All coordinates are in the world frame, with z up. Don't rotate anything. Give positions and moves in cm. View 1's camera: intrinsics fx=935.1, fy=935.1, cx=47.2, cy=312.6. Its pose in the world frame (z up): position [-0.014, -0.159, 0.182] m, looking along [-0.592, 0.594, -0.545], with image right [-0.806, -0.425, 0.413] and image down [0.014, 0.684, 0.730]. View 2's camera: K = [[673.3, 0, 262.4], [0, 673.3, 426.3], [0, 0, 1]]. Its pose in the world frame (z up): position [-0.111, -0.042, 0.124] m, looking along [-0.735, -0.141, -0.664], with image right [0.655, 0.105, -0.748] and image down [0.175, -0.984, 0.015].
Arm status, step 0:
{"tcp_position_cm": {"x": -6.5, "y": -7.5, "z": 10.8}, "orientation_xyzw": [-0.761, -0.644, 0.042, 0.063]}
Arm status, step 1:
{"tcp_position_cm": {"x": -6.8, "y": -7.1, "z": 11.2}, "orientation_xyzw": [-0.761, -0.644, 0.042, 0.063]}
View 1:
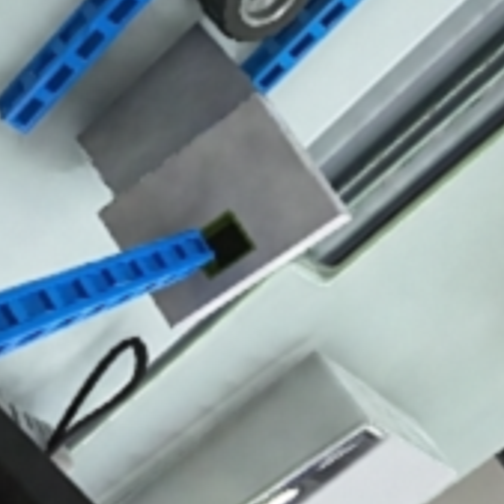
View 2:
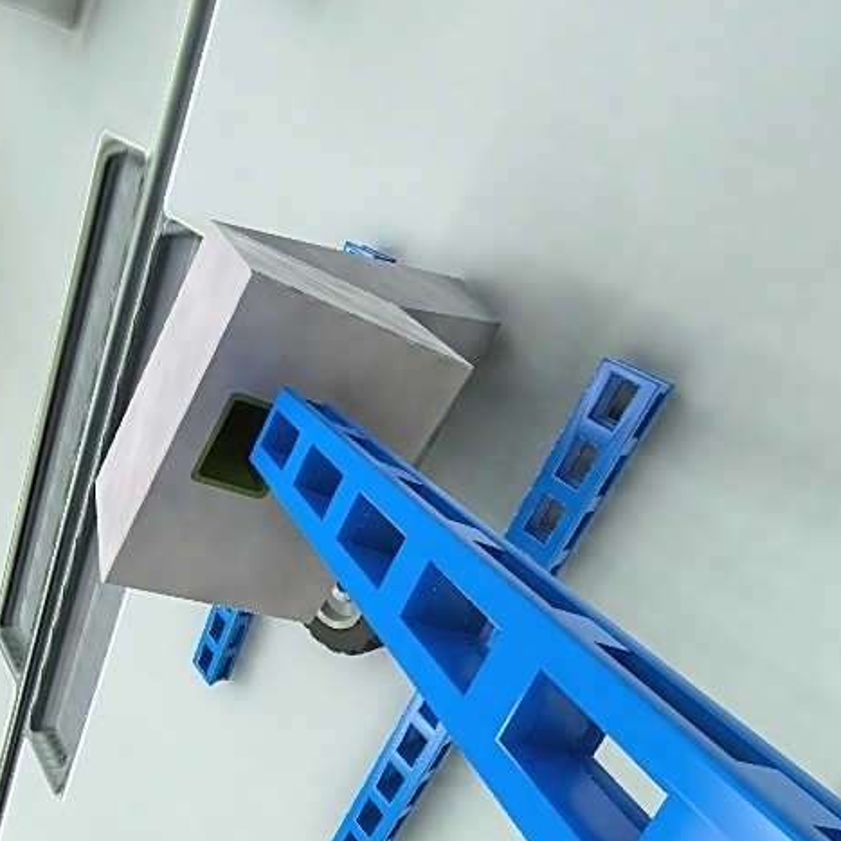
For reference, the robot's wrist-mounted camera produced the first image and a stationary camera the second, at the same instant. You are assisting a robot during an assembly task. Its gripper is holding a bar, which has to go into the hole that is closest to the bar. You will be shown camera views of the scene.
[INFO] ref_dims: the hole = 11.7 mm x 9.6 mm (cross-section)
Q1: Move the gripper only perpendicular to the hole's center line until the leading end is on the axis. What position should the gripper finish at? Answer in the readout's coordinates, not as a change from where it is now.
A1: {"x": -7.1, "y": -7.6, "z": 11.4}
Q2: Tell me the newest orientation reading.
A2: [-0.761, -0.644, 0.042, 0.063]
